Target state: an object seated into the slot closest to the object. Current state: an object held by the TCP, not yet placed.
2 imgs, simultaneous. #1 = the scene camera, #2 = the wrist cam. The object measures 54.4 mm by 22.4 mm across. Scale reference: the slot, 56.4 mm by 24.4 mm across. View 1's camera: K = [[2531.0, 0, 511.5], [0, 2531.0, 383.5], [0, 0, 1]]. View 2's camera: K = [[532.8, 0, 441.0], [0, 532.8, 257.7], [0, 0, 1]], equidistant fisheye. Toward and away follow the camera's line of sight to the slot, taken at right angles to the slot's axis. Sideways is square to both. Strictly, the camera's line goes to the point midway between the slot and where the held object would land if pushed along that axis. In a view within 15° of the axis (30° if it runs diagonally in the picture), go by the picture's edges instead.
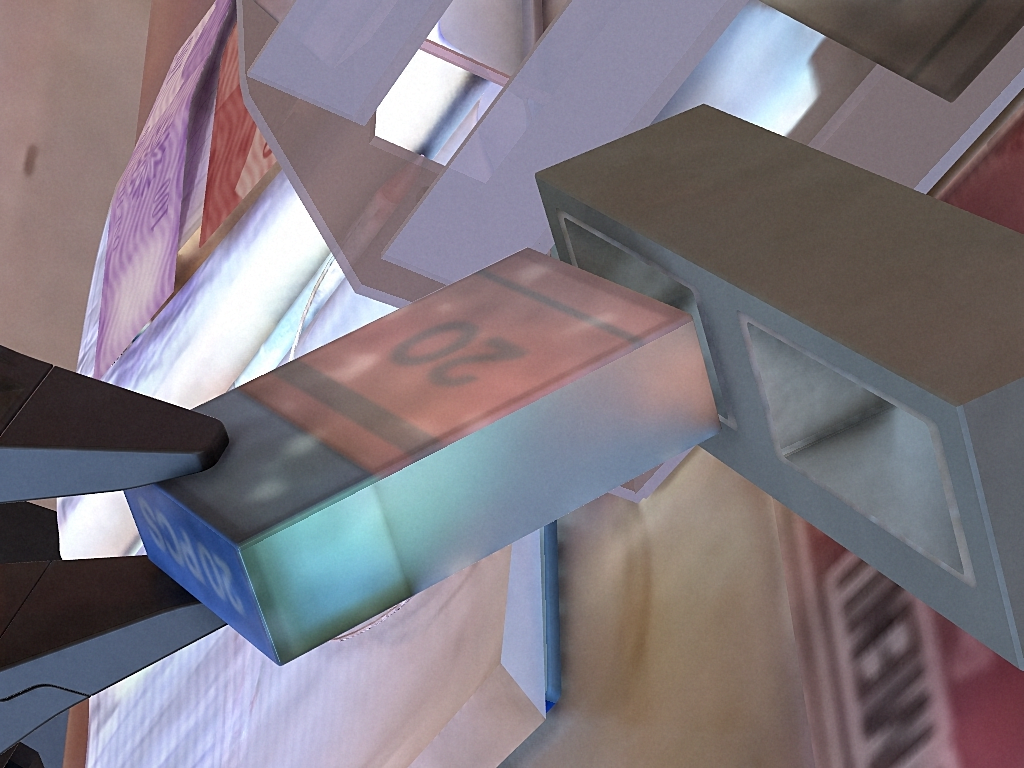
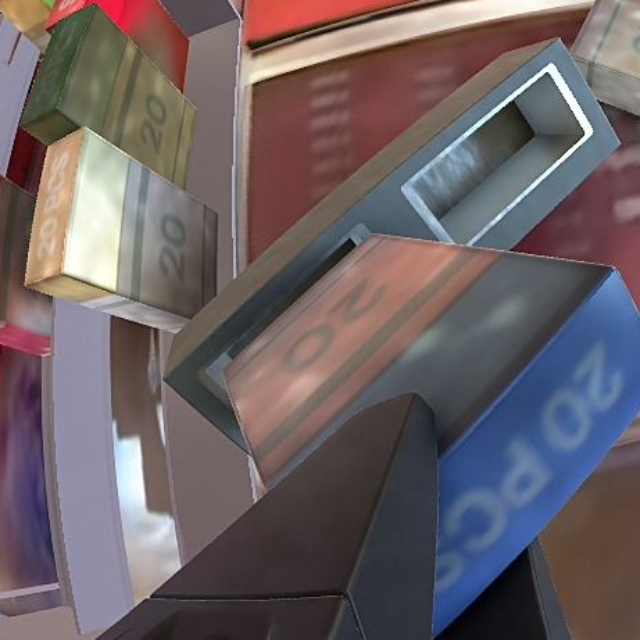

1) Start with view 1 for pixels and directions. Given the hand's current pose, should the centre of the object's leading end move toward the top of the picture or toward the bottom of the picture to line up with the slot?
Up

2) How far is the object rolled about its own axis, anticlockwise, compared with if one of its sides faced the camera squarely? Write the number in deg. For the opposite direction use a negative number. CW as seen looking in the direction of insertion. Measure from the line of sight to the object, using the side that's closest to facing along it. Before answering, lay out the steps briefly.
Across its leading end, its midline runs from [604, 277] to [636, 391]
Square to the camera, that would run from [591, 277] to [650, 393]
So it's rolled about 26° clockwise
Answer: -26

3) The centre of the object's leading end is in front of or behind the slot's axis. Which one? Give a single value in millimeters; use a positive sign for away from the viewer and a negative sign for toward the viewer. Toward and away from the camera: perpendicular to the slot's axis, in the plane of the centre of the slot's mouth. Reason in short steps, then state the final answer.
View 1: leading end at [620, 335], slot at [642, 314]
View 2: leading end at [323, 331], slot at [307, 333]
Let g be the gap along the axis, d the offset away from view 1's camera, and s the offset downward in view 1
s ≈ 1.9 mm
In view 1 it looks 4.8 mm out along the axis: 0.96 g + 0.29 d = 4.8
In view 2 it looks 4.1 mm across the axis (right is positive): -0.75 d + 0.66 s = 4.1
Solving: g = 6.1 mm, d = -3.8 mm
Answer: -3.8

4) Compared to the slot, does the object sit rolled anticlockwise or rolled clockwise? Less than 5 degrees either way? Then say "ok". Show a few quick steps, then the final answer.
Across its leading end, its midline runs from [604, 277] to [636, 391]
Matched to the slot, that would run from [603, 277] to [637, 392]
So it's rolled about 2° clockwise
Answer: ok

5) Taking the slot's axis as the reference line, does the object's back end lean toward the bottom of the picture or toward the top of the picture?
Down

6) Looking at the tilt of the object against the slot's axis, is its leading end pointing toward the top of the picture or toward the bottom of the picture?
Up

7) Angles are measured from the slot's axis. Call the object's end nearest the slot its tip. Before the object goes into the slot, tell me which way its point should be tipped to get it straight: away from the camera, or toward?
Toward

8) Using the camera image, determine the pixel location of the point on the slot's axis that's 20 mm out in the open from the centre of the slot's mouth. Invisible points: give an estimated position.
[540, 357]

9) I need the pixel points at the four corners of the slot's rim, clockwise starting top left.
[562, 216], [692, 290], [729, 421], [598, 334]

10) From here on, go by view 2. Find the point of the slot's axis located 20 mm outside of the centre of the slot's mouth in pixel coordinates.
[319, 360]

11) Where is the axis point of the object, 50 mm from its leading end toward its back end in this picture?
[402, 391]

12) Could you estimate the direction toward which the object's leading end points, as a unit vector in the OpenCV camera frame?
[-0.48, -0.09, 0.87]

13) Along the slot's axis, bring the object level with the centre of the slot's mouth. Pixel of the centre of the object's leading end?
[319, 324]

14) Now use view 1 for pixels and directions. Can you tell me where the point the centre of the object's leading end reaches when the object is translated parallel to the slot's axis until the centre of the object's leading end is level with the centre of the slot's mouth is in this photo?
[652, 321]
